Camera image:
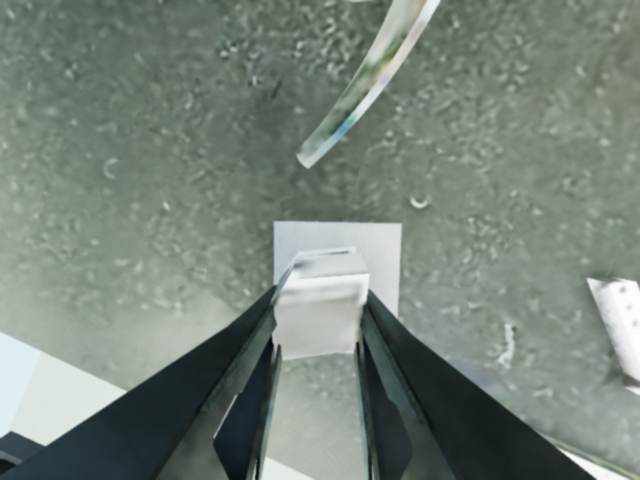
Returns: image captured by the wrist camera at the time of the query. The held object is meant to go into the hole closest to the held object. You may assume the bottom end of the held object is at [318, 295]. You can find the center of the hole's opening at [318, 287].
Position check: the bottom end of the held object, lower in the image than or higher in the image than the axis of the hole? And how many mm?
higher, 6 mm
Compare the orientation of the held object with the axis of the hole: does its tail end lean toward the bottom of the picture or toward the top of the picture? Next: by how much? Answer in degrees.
down, 12 degrees
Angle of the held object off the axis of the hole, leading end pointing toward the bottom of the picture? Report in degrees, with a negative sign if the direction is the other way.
-12
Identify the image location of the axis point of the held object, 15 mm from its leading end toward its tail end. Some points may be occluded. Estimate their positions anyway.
[317, 316]
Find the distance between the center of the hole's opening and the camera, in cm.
13.7 cm
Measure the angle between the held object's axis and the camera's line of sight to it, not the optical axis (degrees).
30 degrees
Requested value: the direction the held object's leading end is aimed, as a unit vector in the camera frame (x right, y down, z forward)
[0.02, -0.29, 0.96]
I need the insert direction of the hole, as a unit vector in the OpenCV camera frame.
[0.01, -0.08, 1.00]
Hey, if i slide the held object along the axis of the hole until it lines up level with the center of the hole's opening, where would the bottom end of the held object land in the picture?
[319, 277]
